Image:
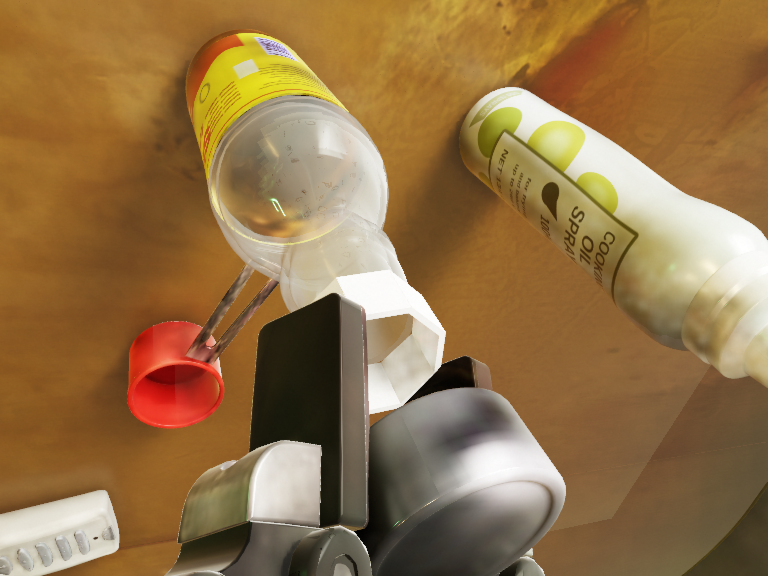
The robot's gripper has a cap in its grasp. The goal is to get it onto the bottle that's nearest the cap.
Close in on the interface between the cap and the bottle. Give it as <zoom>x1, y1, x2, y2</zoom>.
<zoom>190, 156, 610, 576</zoom>
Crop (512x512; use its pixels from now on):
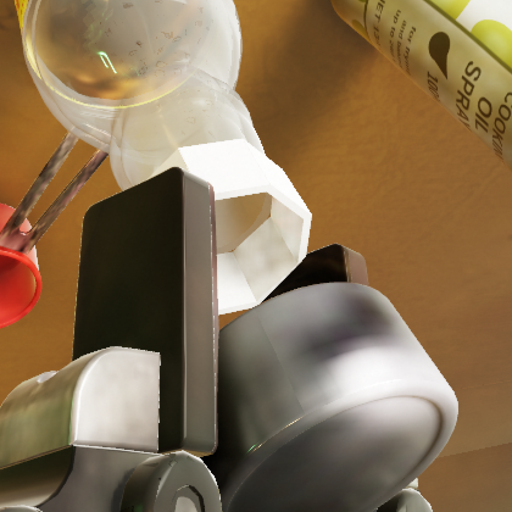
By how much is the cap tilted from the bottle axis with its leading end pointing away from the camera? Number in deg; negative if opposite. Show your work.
If it were straight, the cap would be seen about 56° from end-on
It's seen about 60° from end-on
Its rear end leans 60 - 56 = 4° away from the camera, so its leading end points towards the camera
Answer: -4
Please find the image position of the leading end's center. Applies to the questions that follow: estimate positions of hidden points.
[284, 366]
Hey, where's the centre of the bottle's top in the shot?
[231, 255]
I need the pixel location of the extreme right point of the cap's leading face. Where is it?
[392, 309]
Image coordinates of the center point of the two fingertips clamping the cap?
[239, 232]
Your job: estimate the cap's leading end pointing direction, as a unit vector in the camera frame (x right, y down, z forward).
[-0.36, -0.59, 0.72]
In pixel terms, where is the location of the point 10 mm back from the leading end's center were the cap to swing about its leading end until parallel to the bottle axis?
[312, 425]
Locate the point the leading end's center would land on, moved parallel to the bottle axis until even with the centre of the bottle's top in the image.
[231, 254]
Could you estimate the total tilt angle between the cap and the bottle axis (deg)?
4
